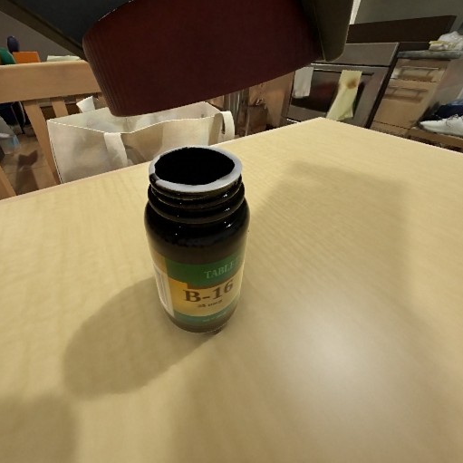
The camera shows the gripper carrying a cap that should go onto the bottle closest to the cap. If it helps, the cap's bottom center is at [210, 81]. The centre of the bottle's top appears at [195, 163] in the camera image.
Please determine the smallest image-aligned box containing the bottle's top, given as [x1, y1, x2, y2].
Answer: [148, 144, 242, 190]
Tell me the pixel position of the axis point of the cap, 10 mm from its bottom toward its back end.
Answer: [196, 23]
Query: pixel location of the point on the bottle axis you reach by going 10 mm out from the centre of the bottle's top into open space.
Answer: [194, 139]
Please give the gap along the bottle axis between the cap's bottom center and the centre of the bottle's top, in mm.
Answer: 32.7 mm
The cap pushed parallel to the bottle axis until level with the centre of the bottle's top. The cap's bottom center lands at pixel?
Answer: [209, 205]
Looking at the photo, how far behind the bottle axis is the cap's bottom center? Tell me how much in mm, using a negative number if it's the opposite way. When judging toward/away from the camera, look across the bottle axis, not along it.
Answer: -25.4
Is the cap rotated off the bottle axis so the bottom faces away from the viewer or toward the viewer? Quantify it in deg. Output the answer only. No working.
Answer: toward, 2°
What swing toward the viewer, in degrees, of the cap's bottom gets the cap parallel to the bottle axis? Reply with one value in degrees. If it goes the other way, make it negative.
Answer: -2
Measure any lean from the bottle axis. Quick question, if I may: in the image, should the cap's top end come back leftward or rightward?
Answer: It should come back 14° rightward.
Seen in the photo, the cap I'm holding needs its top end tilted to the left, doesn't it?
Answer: No
